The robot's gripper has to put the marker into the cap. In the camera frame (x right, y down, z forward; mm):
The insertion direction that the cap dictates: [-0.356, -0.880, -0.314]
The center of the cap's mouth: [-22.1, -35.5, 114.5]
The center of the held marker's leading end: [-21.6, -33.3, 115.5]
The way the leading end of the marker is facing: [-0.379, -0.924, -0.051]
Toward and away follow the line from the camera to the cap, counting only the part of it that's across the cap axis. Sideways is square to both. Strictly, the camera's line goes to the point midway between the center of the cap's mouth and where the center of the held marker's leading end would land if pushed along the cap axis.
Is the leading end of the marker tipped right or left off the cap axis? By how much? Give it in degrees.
right, 1°
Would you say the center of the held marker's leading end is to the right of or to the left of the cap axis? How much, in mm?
left, 0.3 mm
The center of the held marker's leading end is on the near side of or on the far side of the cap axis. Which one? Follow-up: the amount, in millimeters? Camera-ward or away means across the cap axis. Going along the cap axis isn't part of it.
far side, 0.3 mm
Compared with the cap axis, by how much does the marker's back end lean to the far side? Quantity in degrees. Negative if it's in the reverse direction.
-15
